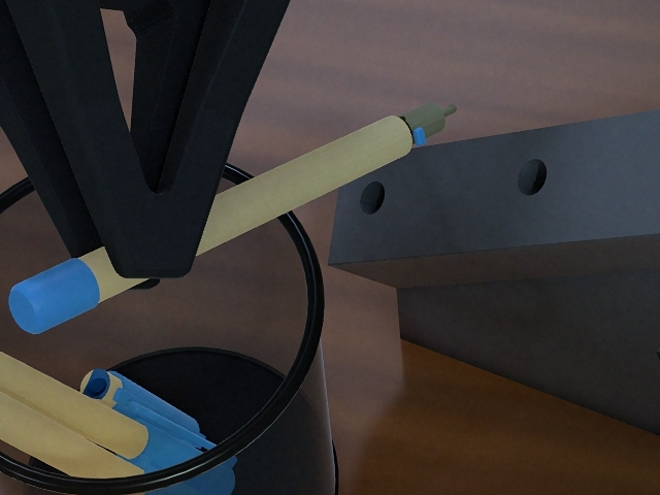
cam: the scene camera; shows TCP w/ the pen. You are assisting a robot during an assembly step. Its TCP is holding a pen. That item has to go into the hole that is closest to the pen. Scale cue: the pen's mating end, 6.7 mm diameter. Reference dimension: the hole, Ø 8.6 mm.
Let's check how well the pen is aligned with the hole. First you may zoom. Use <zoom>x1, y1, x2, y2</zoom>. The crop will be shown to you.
<zoom>320, 0, 580, 260</zoom>
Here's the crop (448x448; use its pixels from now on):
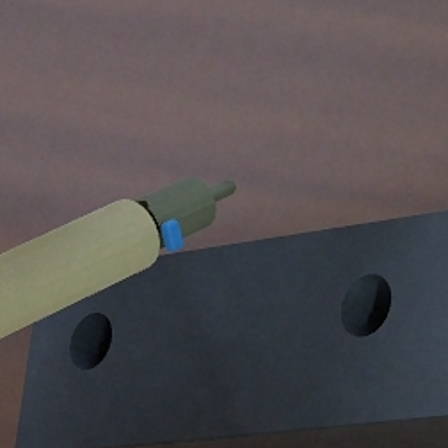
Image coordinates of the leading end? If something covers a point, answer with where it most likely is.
x=234, y=184
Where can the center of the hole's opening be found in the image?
x=365, y=305
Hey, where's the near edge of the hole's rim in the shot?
x=387, y=315
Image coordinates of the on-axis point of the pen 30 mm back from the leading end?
x=70, y=261
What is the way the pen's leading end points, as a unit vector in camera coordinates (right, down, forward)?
[0.70, -0.36, 0.62]
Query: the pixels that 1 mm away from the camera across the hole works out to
5.4
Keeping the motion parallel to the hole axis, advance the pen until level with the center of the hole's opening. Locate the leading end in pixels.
x=377, y=248
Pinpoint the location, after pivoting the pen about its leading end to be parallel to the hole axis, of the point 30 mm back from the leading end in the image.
x=64, y=108
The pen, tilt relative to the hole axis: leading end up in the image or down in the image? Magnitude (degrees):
up, 33°
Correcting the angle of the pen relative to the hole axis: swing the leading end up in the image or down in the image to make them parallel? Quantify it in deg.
down, 33°
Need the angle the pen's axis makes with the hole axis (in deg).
35°
